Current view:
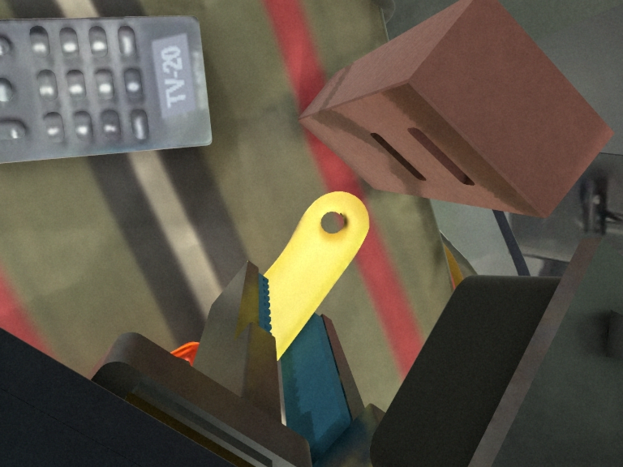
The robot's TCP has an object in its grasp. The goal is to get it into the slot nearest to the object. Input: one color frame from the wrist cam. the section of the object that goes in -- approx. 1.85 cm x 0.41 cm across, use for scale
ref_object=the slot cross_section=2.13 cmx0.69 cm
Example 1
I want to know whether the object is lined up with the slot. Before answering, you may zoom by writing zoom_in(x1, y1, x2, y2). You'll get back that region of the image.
zoom_in(180, 70, 480, 370)
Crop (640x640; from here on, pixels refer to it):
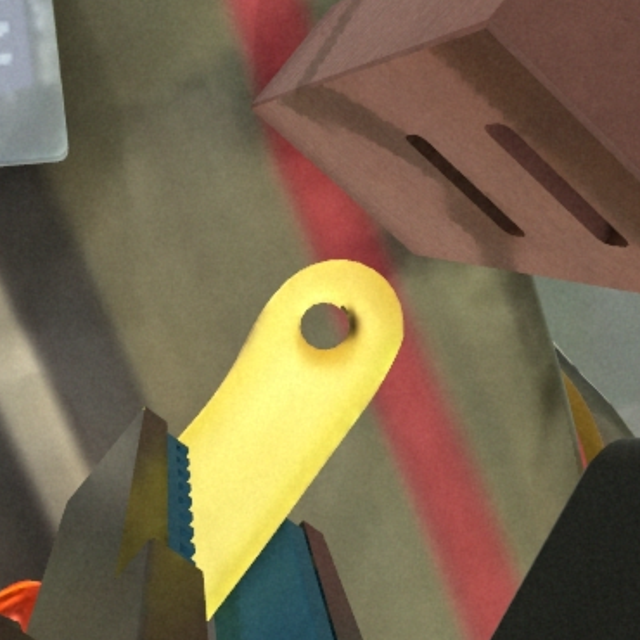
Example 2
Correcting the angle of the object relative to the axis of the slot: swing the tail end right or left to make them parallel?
left
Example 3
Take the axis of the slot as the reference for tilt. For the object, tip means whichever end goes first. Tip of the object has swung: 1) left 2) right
1
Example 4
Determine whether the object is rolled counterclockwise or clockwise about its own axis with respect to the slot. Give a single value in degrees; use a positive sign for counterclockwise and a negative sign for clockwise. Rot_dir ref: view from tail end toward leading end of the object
+19
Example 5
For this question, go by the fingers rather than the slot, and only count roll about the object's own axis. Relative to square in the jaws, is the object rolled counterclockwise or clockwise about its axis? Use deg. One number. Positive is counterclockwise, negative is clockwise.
+18
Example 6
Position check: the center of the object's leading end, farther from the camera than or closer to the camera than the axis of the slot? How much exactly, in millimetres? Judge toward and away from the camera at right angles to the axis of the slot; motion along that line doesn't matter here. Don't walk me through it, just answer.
1.6 mm closer
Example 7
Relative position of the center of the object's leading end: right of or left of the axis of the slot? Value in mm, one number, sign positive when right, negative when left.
-2.3
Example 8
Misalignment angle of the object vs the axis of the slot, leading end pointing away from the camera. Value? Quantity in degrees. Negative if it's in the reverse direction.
0
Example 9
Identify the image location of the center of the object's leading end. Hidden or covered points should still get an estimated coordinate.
(375, 271)
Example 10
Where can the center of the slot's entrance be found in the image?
(465, 186)
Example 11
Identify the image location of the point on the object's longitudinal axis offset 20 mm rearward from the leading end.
(290, 393)
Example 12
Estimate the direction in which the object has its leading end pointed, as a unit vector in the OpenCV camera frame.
[0.57, -0.82, 0.03]
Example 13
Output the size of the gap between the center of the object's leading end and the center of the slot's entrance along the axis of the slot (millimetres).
17.1
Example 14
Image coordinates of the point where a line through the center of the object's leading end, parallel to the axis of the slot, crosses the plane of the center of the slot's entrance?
(454, 173)
